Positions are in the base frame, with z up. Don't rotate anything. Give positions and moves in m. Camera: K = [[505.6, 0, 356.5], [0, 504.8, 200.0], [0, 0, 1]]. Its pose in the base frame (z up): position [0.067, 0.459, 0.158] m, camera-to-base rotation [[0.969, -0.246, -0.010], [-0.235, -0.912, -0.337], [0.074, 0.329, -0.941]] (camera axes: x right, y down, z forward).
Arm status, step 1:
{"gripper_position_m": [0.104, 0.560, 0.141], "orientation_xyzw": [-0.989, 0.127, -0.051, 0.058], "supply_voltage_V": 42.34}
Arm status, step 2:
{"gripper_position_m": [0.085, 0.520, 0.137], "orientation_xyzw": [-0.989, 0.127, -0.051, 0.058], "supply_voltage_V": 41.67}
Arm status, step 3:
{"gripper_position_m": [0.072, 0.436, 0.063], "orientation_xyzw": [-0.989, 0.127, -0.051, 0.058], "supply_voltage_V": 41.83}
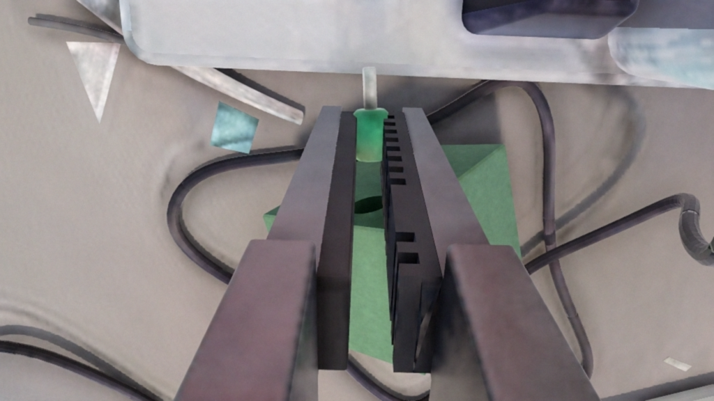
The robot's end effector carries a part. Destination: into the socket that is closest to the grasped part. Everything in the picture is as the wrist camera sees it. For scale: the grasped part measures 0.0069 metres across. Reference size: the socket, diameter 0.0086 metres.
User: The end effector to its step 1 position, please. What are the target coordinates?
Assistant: [0.104, 0.560, 0.141]

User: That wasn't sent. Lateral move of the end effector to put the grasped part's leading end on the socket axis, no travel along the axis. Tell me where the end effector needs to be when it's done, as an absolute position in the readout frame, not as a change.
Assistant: [0.069, 0.436, 0.060]
